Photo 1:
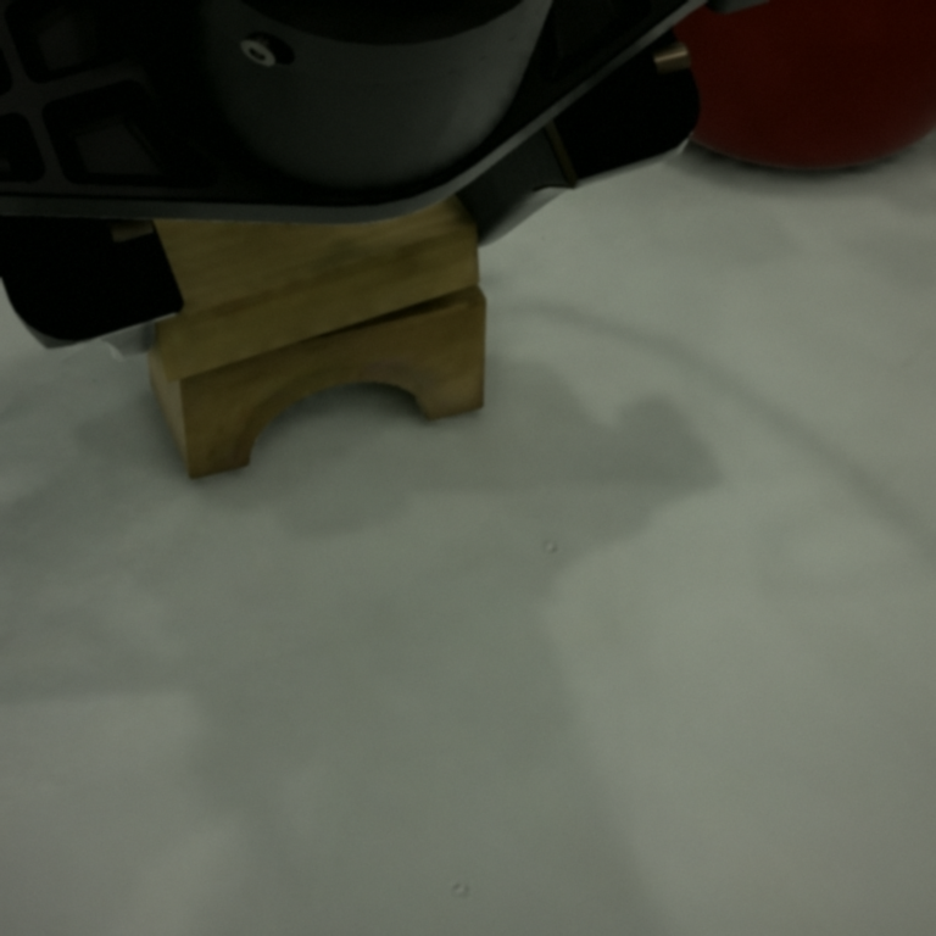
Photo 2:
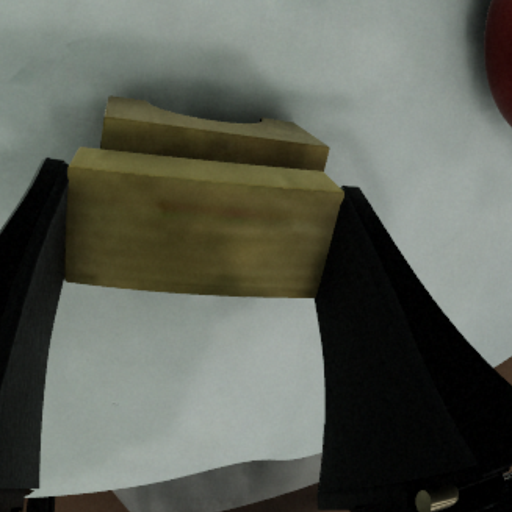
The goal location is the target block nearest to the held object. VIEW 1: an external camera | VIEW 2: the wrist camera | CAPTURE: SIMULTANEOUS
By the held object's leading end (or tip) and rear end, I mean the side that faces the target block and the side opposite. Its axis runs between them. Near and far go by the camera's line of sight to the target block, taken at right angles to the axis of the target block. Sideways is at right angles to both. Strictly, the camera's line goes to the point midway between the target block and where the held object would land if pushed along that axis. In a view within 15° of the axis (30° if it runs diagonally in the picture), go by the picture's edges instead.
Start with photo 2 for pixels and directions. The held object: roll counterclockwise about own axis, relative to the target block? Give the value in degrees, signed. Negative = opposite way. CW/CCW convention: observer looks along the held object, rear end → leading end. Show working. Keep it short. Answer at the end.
Across its leading end, its midline runs from (75, 201) to (312, 222)
Matched to the target block, that would run from (76, 196) to (311, 226)
So it's rolled about 3° counterclockwise
Answer: 3
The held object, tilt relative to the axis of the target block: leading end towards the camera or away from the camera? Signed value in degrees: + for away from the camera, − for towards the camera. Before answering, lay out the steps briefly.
If it were straight, the held object would be seen about 27° from end-on
It's seen about 26° from end-on
Its rear end leans 27 - 26 = 1° towards the camera, so its leading end points away from the camera
Answer: 1
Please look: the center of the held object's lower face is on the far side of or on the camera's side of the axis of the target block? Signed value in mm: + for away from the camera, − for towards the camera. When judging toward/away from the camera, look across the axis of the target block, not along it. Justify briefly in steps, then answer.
Photo 2: leading end at (198, 214), target block at (214, 187)
Photo 1: leading end at (299, 286), target block at (311, 286)
Let g be the gap along the axis, d the offset away from photo 2's camera, and s the offset to the right in photo 2
s ≈ -6.4 mm
In photo 2 it looks 4.3 mm out along the axis: 0.42 g + 0.91 d + 0.06 s = 4.3
In photo 1 it looks 0.0 mm out along the axis: 0.77 g - 0.42 d + 0.47 s = 0.0
Solving: g = 5.4 mm, d = 2.7 mm
Answer: 2.7
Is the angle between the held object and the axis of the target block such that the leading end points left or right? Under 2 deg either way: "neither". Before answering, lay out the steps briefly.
Leading end at (198, 214)
10 mm back along its center line: (201, 233)
If it were straight, that would be at (204, 233)
The difference has a component of 2.7 px left
At about 4.43 px/mm, that's 2.7 / 4.43 = 0.6 mm
Its rear end leans asin(0.6 / 10) = 3° that way, so its leading end points right
Answer: right
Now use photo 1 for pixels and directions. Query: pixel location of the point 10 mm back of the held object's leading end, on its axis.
(293, 244)
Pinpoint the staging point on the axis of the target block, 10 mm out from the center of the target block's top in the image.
(309, 243)
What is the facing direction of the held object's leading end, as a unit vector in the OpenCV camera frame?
[0.05, 0.70, 0.71]
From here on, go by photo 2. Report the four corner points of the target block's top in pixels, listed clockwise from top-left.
(103, 114), (332, 146), (305, 244), (90, 225)
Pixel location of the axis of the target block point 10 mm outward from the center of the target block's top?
(222, 202)
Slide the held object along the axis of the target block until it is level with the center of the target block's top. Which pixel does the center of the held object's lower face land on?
(194, 205)
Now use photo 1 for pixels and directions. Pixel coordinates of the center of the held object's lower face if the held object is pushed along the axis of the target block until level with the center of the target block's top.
(300, 309)
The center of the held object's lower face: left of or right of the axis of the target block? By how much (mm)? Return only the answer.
left, 2.3 mm
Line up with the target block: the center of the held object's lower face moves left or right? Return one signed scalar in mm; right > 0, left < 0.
2.3
